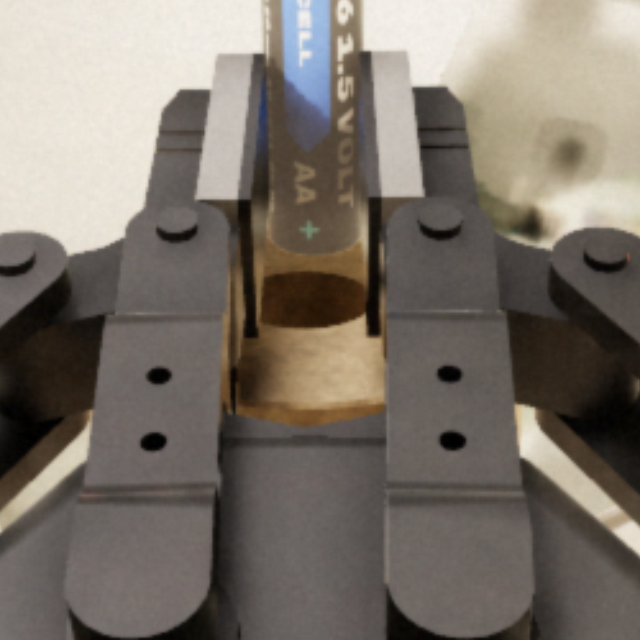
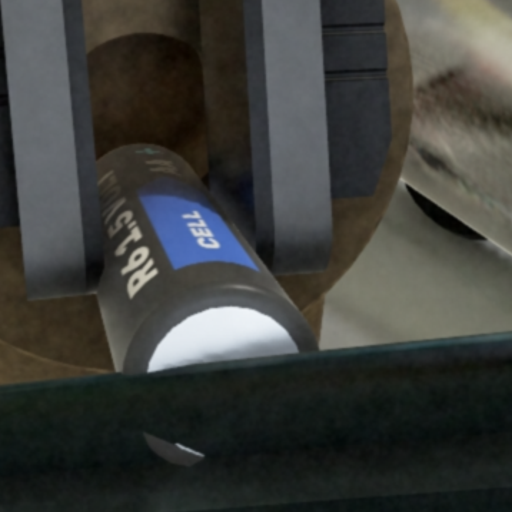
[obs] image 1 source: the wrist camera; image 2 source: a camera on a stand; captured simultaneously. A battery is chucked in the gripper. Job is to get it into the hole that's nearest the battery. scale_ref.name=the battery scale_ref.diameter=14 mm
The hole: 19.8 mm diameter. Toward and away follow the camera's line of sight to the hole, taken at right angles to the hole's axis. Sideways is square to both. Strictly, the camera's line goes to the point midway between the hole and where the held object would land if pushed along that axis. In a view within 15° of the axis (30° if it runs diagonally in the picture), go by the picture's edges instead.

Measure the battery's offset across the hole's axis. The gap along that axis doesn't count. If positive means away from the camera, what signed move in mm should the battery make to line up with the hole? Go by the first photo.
-8.0 mm
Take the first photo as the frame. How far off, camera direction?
8.0 mm too far from the camera.
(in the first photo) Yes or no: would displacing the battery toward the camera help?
Yes
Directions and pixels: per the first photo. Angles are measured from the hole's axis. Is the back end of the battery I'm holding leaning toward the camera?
Yes.
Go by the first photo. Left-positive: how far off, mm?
-1.7 mm
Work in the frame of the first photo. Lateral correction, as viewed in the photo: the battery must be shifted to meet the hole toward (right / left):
Left
